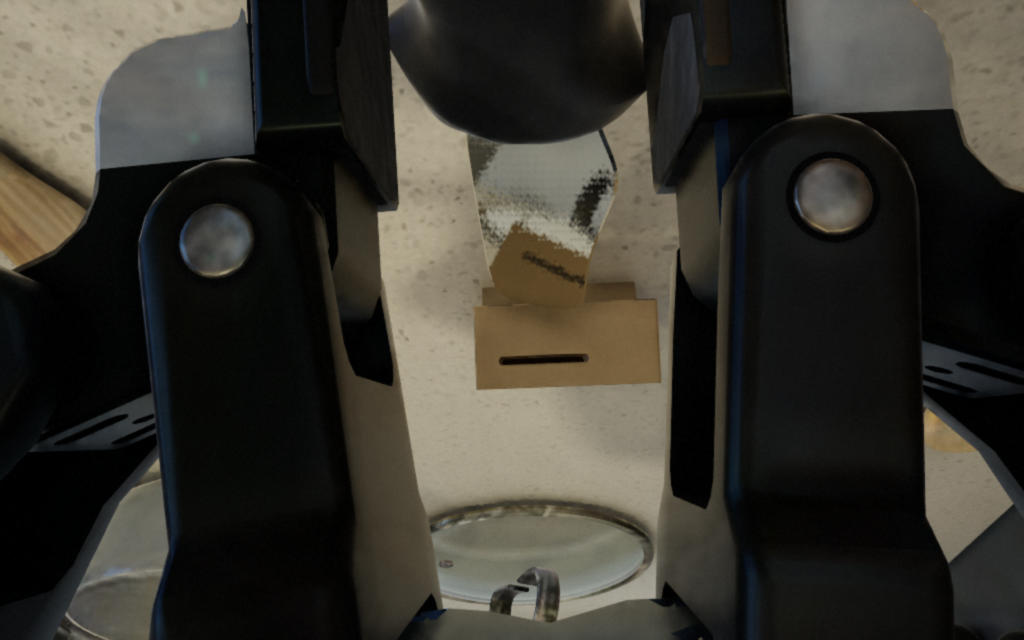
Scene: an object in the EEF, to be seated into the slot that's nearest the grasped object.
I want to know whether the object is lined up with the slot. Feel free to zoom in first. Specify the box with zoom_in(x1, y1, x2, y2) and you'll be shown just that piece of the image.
zoom_in(390, 180, 640, 430)
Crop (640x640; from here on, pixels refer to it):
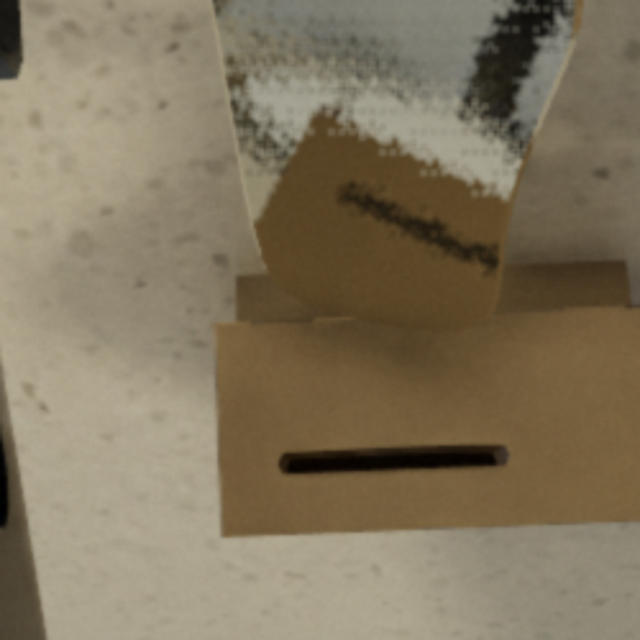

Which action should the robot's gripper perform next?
Swing the object's back end 7 deg toward the bottom of the picture, pivoting on its leading end. Roll it 14 deg anticlockwise, as seen from its back end. Shift the object 1.6 mm to the right and 17.1 mm toward the bottom of the picture. Then push it straight in.

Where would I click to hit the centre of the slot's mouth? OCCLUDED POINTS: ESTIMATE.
(393, 458)

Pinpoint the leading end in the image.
(381, 320)

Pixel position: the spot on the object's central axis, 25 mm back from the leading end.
(376, 272)

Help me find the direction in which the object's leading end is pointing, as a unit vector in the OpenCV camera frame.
[0.05, 0.20, 0.98]

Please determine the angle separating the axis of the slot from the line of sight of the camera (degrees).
2 deg

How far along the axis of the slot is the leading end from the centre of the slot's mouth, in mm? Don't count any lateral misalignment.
Hard to tell when looking along the axis: about 0 to 22 mm. A side view would help.

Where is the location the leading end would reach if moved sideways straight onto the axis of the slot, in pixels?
(394, 457)

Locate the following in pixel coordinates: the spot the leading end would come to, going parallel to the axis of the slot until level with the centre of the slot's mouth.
(381, 325)
